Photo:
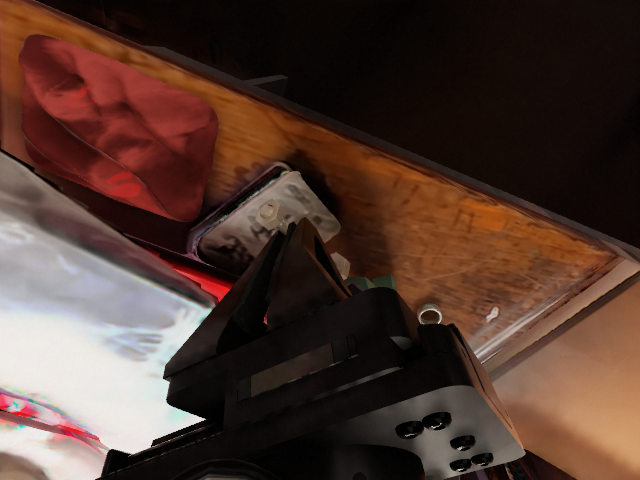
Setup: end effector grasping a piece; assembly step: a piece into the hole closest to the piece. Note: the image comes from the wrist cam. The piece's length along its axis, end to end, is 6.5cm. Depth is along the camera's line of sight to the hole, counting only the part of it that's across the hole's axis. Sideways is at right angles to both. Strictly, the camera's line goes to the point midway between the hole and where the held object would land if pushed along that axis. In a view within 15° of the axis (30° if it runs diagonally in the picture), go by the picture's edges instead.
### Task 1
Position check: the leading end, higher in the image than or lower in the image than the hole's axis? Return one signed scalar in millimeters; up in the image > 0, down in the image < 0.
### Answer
8.1

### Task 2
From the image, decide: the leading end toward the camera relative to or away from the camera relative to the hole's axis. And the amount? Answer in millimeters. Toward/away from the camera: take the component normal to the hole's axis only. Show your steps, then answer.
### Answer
Leading end at (337,270), hole at (348,297)
Gap along the axis ≈ 21.9 mm
Pushed straight in, it lands at (357,287)
Its miss has a component of 0.9 px toward the camera
Scale that way ≈ 1.33 px/mm
Offset = 0.9 / 1.33 = 0.7 mm
Answer: toward, 0.7 mm

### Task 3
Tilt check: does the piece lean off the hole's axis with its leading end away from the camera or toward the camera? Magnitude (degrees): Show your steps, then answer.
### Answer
If it were straight, the piece would be seen about 44° from end-on
It's seen about 36° from end-on
Its back end leans 44 - 36 = 8° toward the camera, so its leading end points away from the camera
Answer: away, 8°
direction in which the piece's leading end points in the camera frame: [0.49, 0.44, 0.75]
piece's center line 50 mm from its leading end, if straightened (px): (278,221)
